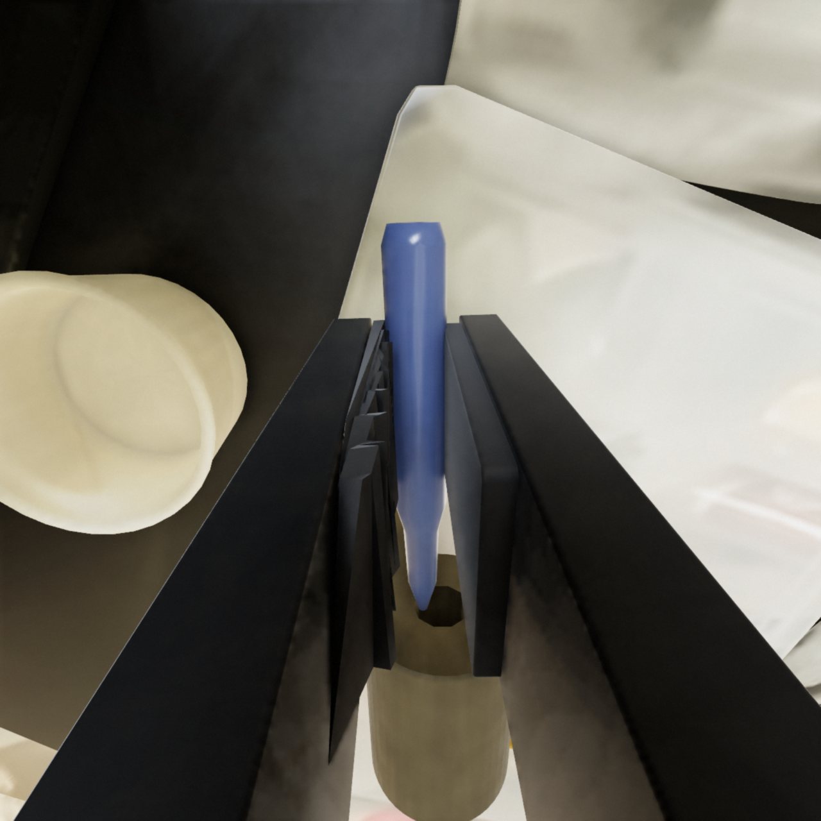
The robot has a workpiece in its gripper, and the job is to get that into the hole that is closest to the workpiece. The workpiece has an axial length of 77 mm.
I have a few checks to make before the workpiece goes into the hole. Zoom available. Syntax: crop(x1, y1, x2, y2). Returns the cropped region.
crop(300, 420, 590, 710)
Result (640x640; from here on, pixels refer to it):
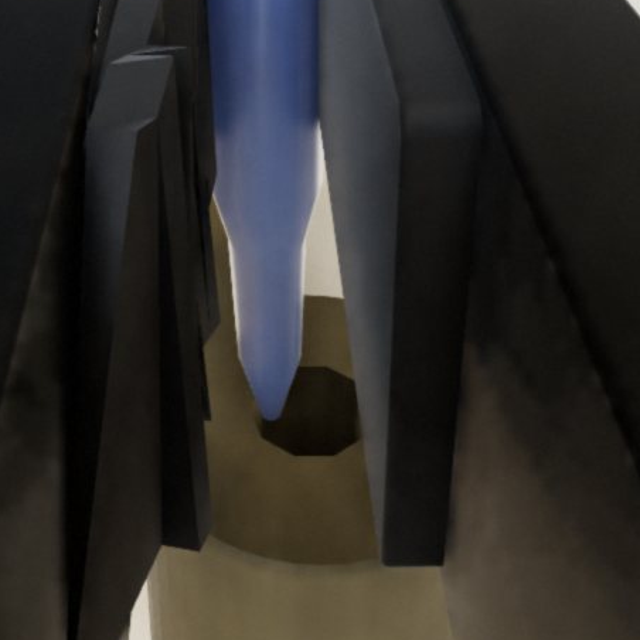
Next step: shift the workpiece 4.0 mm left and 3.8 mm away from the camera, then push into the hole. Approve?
Not yet. That move goes the wrong way. Shift the workpiece 4.0 mm right and 3.8 mm away from the camera. Then slide it straight in.
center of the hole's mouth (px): [311, 408]
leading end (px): [271, 412]
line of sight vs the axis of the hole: 45 degrees
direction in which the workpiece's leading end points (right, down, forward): [0.03, 0.91, 0.41]
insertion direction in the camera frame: [0.01, 0.93, 0.38]
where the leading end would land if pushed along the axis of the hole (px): [271, 437]
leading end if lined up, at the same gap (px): [311, 385]
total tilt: 2 degrees
